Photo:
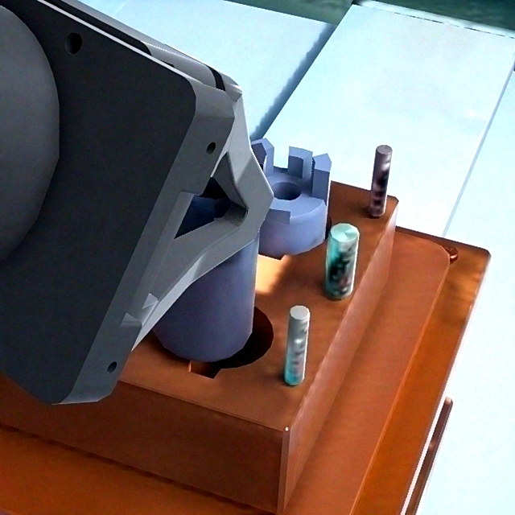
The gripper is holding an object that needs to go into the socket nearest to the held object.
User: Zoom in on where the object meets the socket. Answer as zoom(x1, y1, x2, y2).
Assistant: zoom(0, 120, 280, 400)
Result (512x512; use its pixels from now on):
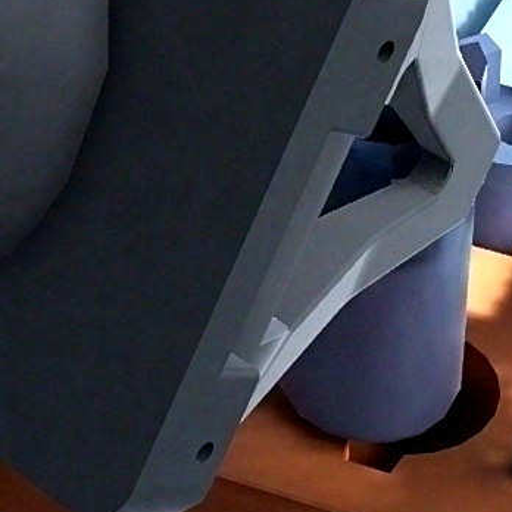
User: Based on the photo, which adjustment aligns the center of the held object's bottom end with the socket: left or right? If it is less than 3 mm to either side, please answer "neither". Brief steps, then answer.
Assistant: Lower end at [369, 382], socket at [407, 397]
Gap along the axis ≈ 1.7 mm
Pushed straight in, it lands at [369, 390]
Its miss has a component of 38.3 px left
Scale that way ≈ 6.23 px/mm
Offset = 38.3 / 6.23 = 6.1 mm
Final answer: right
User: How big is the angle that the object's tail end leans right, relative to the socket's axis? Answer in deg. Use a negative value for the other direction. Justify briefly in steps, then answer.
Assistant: Lower end at [369, 382]
50 mm back along its center line: [379, 130]
If it were straight, that would be at [371, 135]
The difference has a component of 8.6 px right
At about 6.89 px/mm, that's 8.6 / 6.89 = 1.2 mm
Its tail end leans asin(1.2 / 50) = 1° that way, so its lower end points left
Final answer: +1
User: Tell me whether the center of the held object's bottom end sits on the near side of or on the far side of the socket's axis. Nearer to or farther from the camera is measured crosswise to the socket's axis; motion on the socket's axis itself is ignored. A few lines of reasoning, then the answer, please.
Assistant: Lower end at [369, 382], socket at [407, 397]
Gap along the axis ≈ 1.7 mm
Pushed straight in, it lands at [369, 390]
Its miss has a component of 6.6 px to the far side
Scale that way ≈ 4.36 px/mm
Offset = 6.6 / 4.36 = 1.5 mm
Final answer: far side
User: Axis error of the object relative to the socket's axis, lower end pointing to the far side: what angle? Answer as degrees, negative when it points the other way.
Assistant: -1
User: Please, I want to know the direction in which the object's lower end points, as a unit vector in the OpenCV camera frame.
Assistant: [-0.06, 0.77, 0.63]
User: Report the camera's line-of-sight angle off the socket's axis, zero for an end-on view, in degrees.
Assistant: 46 degrees
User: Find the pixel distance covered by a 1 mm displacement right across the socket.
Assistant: 6.2
